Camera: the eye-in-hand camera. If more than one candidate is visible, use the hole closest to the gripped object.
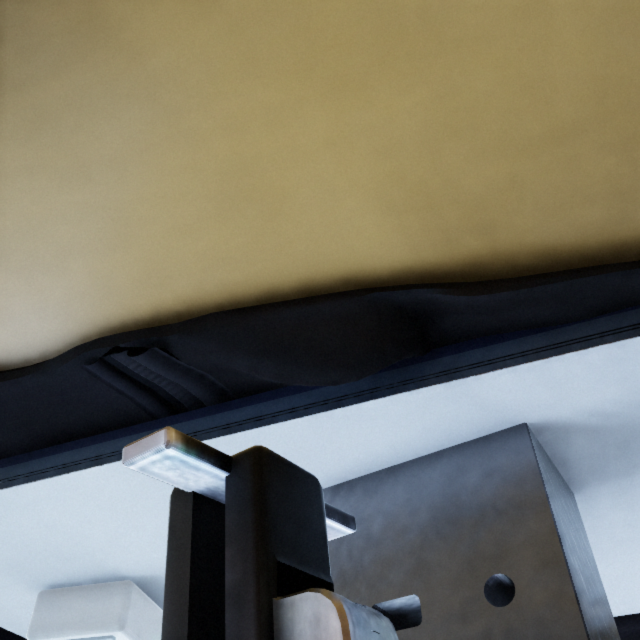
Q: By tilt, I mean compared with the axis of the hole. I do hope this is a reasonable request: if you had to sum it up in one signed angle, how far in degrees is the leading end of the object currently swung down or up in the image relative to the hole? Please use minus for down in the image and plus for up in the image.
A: +7°
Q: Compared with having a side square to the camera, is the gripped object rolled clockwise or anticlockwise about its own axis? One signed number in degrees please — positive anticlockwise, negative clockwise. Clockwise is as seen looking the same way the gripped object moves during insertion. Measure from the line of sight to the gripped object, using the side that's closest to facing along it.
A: 36
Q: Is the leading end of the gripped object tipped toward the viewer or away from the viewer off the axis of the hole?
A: away
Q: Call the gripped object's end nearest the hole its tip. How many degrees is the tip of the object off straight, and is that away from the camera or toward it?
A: 4°, away from the camera
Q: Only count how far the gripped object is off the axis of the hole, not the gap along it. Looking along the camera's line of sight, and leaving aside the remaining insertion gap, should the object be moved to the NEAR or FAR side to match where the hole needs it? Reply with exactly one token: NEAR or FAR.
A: FAR
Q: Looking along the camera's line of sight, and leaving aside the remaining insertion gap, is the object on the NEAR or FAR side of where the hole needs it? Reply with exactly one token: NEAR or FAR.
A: NEAR
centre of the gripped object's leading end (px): (337, 530)
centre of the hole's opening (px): (395, 614)
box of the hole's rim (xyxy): [370, 593, 422, 636]
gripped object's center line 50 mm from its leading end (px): (182, 462)
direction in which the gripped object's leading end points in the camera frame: [0.54, 0.46, 0.70]
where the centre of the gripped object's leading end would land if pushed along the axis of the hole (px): (423, 594)
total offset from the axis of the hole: 9.4 mm
